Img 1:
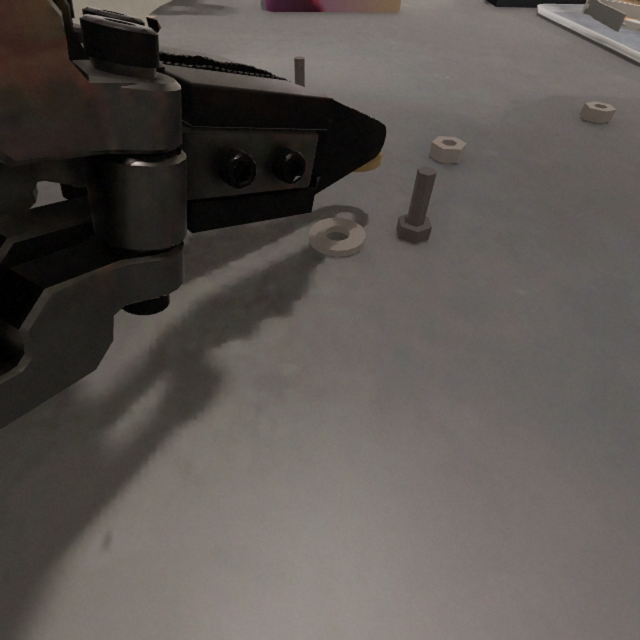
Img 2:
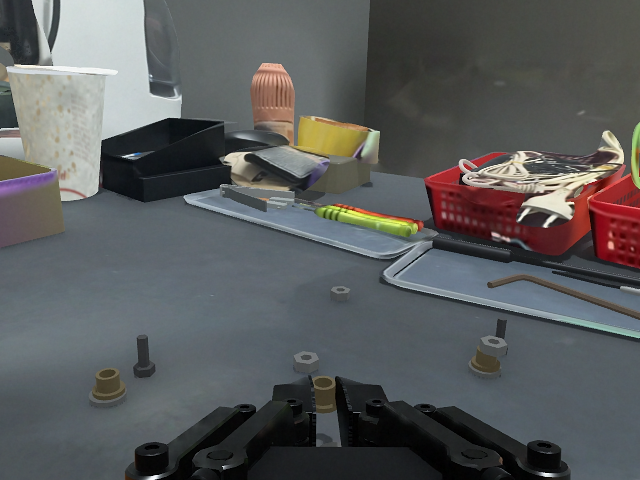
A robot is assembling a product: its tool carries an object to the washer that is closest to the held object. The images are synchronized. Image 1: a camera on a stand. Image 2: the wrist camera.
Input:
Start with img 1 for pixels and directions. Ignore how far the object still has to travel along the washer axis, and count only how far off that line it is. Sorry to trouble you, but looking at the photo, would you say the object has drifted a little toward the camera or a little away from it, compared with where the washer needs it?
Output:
away
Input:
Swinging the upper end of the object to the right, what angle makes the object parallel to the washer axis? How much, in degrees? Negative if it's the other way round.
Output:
0.9
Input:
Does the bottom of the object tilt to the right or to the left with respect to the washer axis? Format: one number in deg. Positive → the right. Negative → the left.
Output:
0.9
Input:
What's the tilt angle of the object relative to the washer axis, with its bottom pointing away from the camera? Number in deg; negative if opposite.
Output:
0.0
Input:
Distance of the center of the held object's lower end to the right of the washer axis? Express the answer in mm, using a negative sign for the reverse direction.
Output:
4
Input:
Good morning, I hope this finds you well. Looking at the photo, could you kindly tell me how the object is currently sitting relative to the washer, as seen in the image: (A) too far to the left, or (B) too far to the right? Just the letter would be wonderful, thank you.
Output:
B
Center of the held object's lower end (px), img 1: [355, 160]
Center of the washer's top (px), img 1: [337, 233]
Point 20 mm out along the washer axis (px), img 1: [341, 163]
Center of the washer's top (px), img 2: [335, 455]
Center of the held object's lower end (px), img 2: [322, 402]
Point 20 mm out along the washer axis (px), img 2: [337, 410]
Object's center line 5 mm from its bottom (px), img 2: [323, 391]
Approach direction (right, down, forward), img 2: [-0.03, 0.95, 0.31]
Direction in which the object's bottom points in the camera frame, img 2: [-0.02, 0.95, 0.32]
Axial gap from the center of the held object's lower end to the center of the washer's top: 16 mm
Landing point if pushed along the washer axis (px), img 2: [321, 437]
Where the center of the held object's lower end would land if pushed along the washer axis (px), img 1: [351, 212]
